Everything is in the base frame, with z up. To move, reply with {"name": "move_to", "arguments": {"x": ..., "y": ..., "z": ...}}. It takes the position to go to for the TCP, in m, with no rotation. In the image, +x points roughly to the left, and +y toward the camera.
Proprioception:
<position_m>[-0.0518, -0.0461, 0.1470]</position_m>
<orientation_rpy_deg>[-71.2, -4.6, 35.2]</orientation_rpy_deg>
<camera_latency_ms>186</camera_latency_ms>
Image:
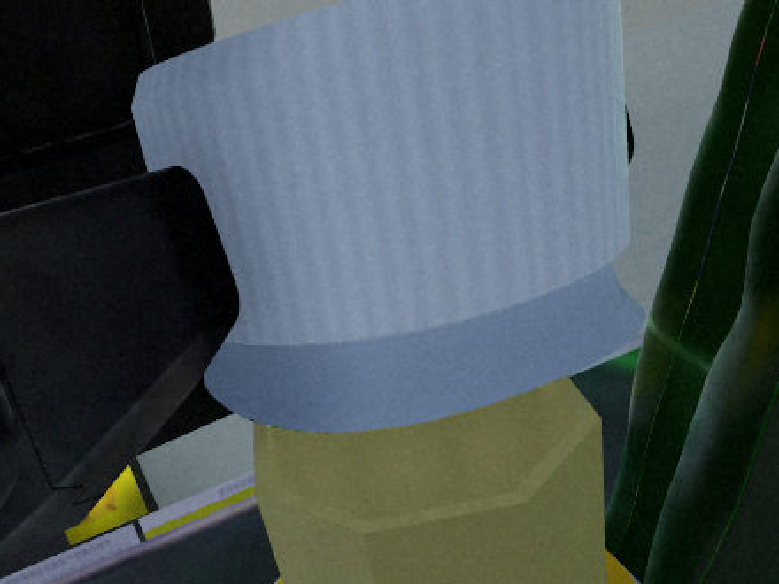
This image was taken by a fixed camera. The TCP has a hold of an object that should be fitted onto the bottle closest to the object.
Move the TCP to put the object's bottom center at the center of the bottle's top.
{"name": "move_to", "arguments": {"x": -0.0510, "y": -0.0427, "z": 0.1404}}
